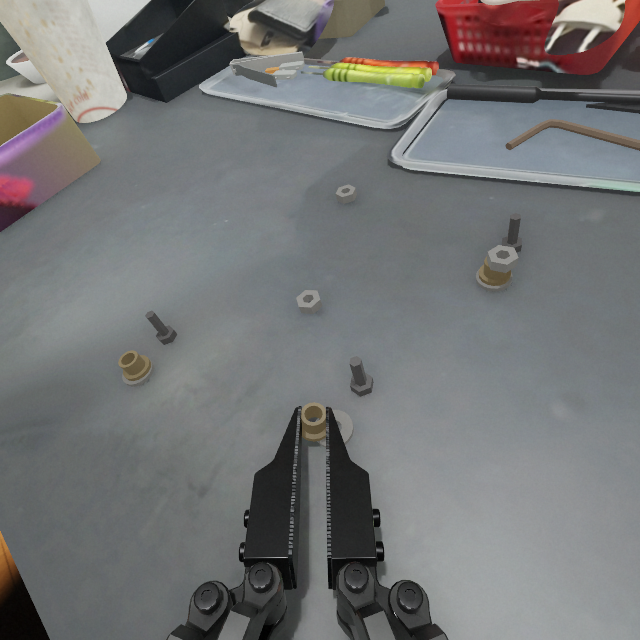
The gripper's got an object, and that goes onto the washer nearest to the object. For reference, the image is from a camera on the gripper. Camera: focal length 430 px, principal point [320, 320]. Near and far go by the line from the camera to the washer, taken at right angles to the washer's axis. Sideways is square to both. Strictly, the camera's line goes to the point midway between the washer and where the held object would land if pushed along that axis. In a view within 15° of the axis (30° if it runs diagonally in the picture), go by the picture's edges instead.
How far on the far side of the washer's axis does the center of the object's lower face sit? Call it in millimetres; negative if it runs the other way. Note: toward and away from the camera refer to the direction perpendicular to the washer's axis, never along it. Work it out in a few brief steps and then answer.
Lower end at [314, 425], washer at [333, 427]
Gap along the axis ≈ 2.0 mm
Pushed straight on, it lands at [315, 427]
Its miss has a component of 8.5 px away from the camera
Scale that way ≈ 2.27 px/mm
Offset = 8.5 / 2.27 = 3.7 mm
Answer: +3.7
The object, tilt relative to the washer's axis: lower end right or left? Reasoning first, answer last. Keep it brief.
Lower end at [314, 425]
10 mm back along its center line: [313, 412]
If it were straight, that would be at [308, 413]
The difference has a component of 4.9 px right
At about 2.66 px/mm, that's 4.9 / 2.66 = 1.8 mm
Its top leans asin(1.8 / 10) = 10° that way, so its lower end points left
Answer: Left
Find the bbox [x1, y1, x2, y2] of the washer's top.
[313, 409, 352, 447]
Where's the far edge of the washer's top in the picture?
[325, 411]
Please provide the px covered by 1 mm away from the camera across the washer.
2.3
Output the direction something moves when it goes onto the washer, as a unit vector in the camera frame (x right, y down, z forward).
[0.22, 0.63, 0.75]
